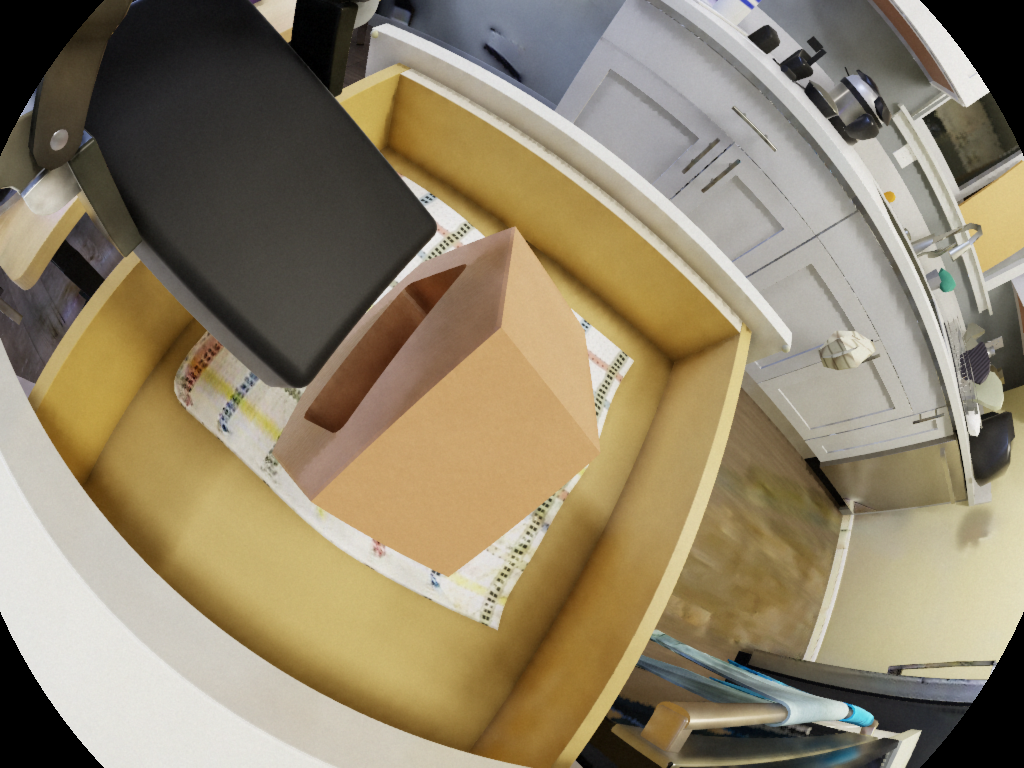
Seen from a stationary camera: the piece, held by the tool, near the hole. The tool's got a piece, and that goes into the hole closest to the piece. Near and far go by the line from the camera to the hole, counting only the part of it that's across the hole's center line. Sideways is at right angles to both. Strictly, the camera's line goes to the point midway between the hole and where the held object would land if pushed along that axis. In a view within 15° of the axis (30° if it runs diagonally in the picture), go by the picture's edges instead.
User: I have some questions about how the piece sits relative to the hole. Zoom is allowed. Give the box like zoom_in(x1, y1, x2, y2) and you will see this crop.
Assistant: zoom_in(50, 30, 550, 530)
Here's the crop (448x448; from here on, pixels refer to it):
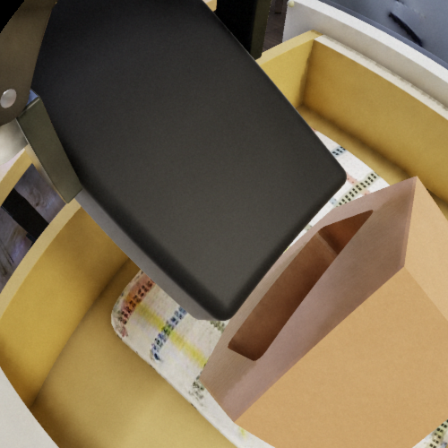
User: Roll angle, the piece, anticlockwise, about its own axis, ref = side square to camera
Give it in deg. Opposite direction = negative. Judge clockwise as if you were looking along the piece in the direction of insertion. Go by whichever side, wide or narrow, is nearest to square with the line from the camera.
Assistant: 23
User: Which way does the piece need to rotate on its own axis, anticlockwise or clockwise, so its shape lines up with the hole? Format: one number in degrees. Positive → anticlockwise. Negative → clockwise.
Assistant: -3
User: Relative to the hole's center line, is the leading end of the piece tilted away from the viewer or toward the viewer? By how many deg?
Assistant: 1° away
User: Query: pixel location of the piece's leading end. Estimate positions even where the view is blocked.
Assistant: x=271, y=250
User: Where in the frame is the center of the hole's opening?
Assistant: x=294, y=279
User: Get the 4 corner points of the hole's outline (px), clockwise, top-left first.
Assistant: x=320, y=227, x=377, y=207, x=257, y=363, x=225, y=347
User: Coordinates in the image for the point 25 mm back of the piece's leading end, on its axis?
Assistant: x=228, y=205
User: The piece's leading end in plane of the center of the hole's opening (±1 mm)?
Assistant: no
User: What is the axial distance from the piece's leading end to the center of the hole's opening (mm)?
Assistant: 16
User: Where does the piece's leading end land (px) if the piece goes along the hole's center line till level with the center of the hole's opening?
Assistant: x=298, y=277
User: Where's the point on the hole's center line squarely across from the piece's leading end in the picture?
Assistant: x=268, y=252
